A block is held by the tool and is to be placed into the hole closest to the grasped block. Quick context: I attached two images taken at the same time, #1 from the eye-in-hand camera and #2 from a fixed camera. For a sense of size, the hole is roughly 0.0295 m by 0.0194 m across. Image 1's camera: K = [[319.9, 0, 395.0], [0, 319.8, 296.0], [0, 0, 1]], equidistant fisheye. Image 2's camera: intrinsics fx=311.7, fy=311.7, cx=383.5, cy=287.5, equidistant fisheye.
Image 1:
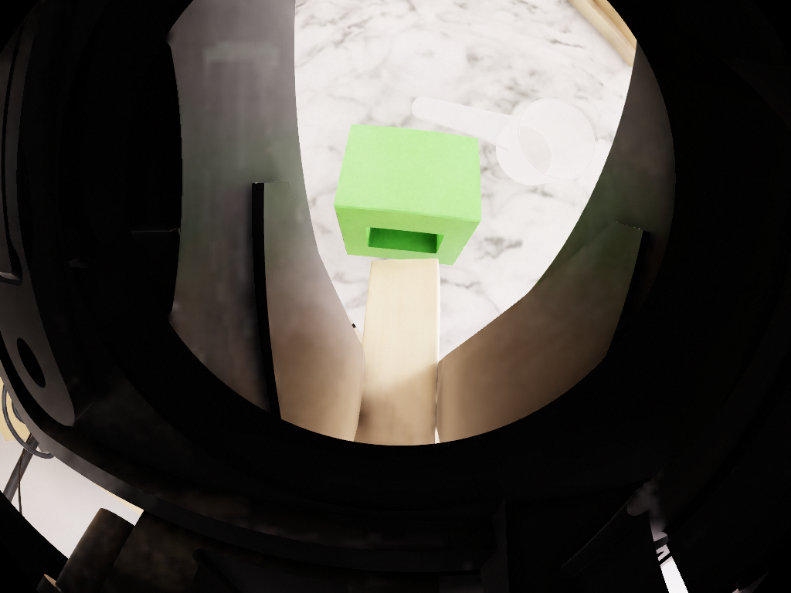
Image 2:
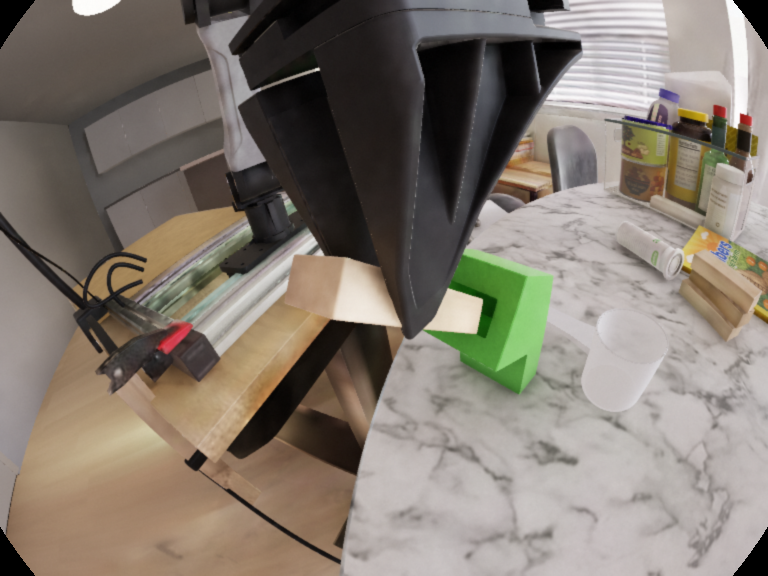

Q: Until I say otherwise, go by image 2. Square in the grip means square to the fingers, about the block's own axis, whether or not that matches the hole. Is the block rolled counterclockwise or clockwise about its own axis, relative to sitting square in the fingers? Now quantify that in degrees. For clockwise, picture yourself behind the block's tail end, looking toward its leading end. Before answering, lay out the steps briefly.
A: Across its leading end, its midline runs from x=452, y=328 to x=458, y=295
Square in the fingers, that would run from x=449, y=327 to x=461, y=296
So it's rolled about 12° counterclockwise
So: counterclockwise, 12°
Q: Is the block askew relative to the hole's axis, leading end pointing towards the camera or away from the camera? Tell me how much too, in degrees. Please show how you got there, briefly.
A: If it were straight, the block would be seen about 36° from end-on
It's seen about 30° from end-on
Its tail end leans 36 - 30 = 6° towards the camera, so its leading end points away from the camera
So: away, 6°
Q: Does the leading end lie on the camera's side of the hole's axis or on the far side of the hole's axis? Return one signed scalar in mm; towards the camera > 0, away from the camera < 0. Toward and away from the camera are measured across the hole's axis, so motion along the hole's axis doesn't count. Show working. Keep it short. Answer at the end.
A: Image 2: leading end at x=455, y=312, hole at x=465, y=307
Image 1: leading end at x=406, y=269, hole at x=403, y=241
Let g be the gap along the axis, d the offset away from image 2's camera, and s the offset downward in image 2
s ≈ 1.1 mm
In image 2 it looks 4.8 mm out along the axis: 0.55 g + 0.83 d - 0.01 s = 4.8
In image 1 it looks 10.6 mm out along the axis: 0.91 g + 0.19 d + 0.36 s = 10.6
Solving: g = 11.6 mm, d = -1.9 mm
So: 1.9
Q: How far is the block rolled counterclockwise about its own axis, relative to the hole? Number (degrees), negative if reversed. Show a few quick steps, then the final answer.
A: Across its leading end, its midline runs from x=452, y=328 to x=458, y=295
Matched to the hole, that would run from x=449, y=327 to x=461, y=296
So it's rolled about 13° counterclockwise
So: 13
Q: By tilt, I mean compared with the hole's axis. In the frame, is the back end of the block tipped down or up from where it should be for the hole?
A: up
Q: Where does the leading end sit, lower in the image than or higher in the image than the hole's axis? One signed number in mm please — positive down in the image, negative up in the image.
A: 1.1
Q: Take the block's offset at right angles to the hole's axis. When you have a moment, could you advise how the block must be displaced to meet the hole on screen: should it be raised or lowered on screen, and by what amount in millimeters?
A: Raised, 1.1 mm
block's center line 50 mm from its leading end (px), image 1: x=399, y=400
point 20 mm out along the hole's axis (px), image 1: x=399, y=289
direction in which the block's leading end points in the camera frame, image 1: [0.06, -0.89, 0.45]
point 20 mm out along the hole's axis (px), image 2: x=440, y=311
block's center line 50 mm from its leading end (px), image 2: x=376, y=296
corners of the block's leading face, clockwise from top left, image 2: x=435, y=291, x=484, y=299, x=477, y=334, x=429, y=323
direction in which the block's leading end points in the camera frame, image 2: [0.67, 0.16, 0.72]
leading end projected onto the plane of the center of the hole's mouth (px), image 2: x=469, y=309
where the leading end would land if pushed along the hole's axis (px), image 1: x=409, y=241
